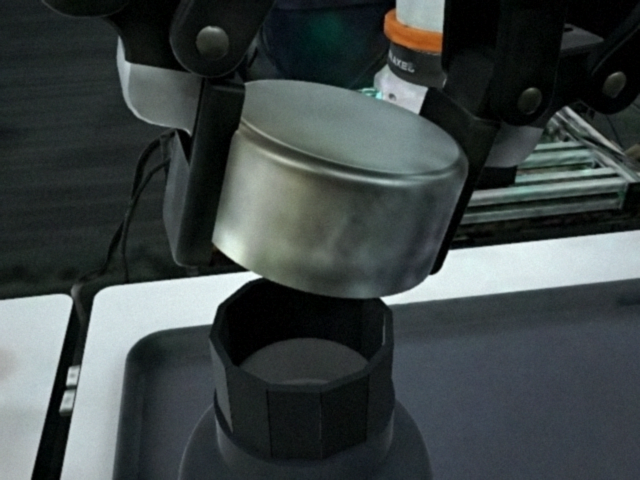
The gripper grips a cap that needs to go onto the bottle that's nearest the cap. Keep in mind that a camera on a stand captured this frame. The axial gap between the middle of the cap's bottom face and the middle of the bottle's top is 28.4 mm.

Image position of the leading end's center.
(317, 228)
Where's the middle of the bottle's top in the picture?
(303, 323)
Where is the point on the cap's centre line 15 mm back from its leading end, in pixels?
(335, 163)
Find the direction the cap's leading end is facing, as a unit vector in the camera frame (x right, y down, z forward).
[-0.23, 0.85, 0.47]
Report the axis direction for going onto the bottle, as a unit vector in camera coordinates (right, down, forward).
[0.01, 0.83, 0.56]
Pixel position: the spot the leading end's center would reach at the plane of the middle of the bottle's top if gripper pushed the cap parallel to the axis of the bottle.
(319, 330)
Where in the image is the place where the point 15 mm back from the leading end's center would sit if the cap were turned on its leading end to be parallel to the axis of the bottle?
(317, 164)
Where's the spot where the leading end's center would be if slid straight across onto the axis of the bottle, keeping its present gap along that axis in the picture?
(300, 222)
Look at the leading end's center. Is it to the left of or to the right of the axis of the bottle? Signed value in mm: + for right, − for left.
3.8
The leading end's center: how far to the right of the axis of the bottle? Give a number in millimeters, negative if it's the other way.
3.8
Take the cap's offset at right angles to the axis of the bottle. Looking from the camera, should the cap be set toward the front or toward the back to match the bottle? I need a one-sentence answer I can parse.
It should be set toward the back.
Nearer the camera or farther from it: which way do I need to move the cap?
Farther from it.
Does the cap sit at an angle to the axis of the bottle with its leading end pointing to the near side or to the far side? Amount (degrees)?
5° to the near side
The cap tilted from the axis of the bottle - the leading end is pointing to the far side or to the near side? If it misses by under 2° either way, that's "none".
near side
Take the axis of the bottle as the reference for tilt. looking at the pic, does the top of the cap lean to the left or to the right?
right
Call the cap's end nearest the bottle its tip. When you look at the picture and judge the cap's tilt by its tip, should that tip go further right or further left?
The tip should go further right.
